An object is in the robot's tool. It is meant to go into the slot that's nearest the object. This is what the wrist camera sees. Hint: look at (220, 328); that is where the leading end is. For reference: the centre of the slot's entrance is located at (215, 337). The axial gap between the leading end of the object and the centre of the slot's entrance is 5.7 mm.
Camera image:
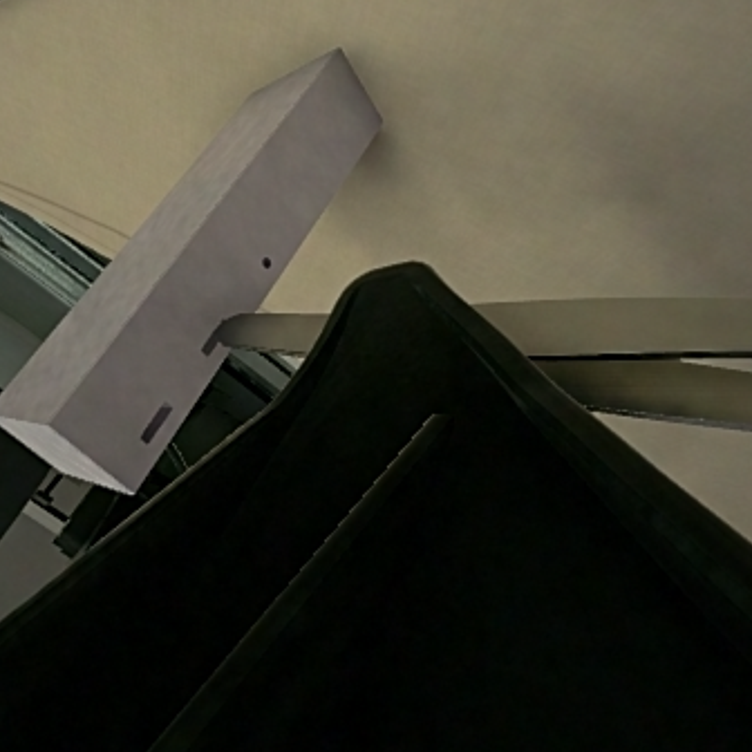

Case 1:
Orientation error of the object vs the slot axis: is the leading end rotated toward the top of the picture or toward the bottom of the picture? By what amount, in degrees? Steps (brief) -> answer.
Leading end at (220, 328)
50 mm back along its center line: (416, 344)
If it were straight, that would be at (422, 313)
The difference has a component of 30.7 px toward the bottom of the picture
At about 6.75 px/mm, that's 30.7 / 6.75 = 4.5 mm
Its tail end leans asin(4.5 / 50) = 5° that way, so its leading end points toward the top of the picture
So: up, 5 deg
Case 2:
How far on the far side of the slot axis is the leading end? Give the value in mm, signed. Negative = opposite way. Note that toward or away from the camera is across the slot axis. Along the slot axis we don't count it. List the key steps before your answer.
Leading end at (220, 328), slot at (215, 337)
Gap along the axis ≈ 5.7 mm
Pushed straight in, it lands at (204, 330)
Its miss has a component of 10.2 px nearer to the camera
Scale that way ≈ 3.68 px/mm
Offset = 10.2 / 3.68 = 2.8 mm
So: -2.8
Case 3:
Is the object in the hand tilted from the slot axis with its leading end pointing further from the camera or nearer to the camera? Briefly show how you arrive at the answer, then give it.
Leading end at (220, 328)
50 mm back along its center line: (416, 344)
If it were straight, that would be at (422, 313)
The difference has a component of 6.5 px nearer to the camera
At about 4.07 px/mm, that's 6.5 / 4.07 = 1.6 mm
Its tail end leans asin(1.6 / 50) = 2° that way, so its leading end points further from the camera
So: further
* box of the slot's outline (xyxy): [199, 317, 230, 358]
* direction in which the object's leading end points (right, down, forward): [-0.60, -0.10, 0.79]
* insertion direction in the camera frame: [-0.62, -0.01, 0.78]
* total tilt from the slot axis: 6 deg
